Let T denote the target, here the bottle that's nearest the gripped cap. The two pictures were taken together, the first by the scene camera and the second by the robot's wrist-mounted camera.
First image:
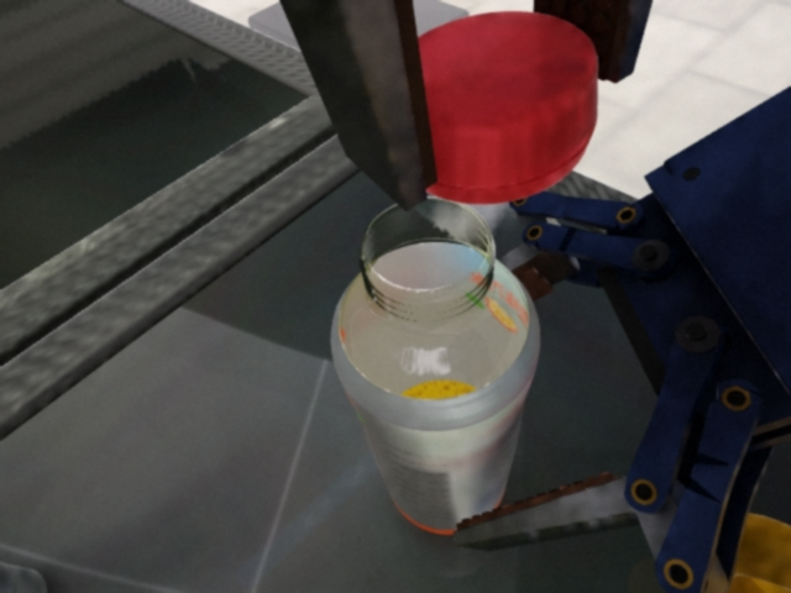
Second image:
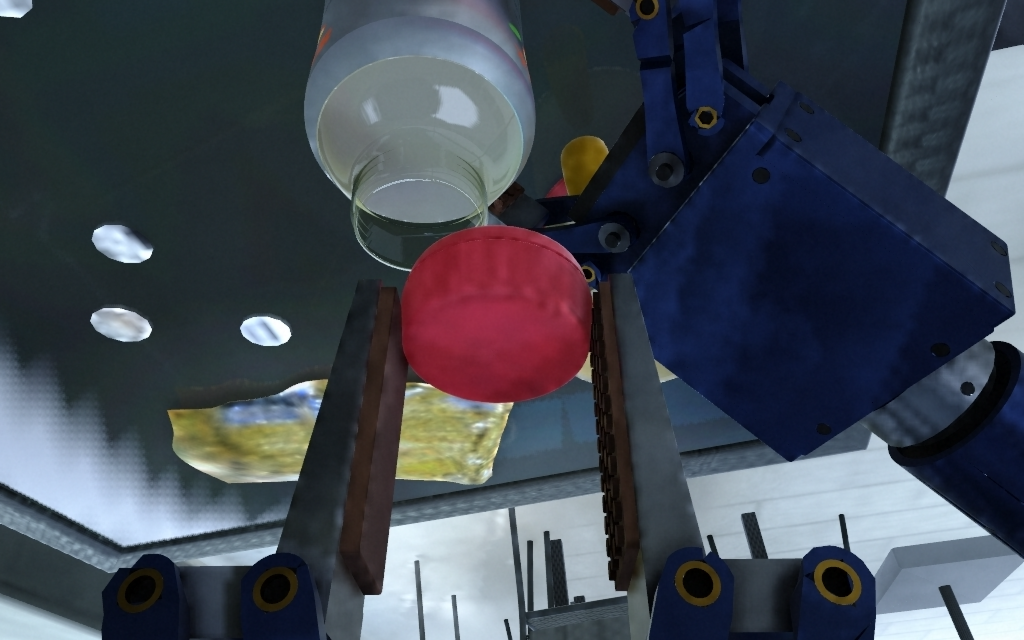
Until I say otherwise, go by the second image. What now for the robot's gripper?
Tilt the gripped cap's tail end 3.8° to the right and 2.3° away from the viewer, pivoting on its leading end. Shift the gripped cap 16.8 mm to the left. Then push it straight on.
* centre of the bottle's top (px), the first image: [425, 240]
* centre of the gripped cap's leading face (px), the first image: [489, 144]
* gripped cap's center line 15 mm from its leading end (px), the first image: [486, 75]
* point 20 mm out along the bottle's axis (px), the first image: [419, 170]
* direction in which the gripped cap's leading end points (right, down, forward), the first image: [0.19, 0.59, 0.79]
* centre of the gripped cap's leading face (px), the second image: [497, 287]
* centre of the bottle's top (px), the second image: [419, 228]
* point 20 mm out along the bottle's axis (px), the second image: [418, 294]
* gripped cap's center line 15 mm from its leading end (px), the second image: [496, 342]
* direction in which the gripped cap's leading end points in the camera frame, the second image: [0.00, -0.76, 0.65]
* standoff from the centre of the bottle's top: 18.5 mm
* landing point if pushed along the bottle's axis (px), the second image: [493, 226]
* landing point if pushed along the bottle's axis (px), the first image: [486, 210]
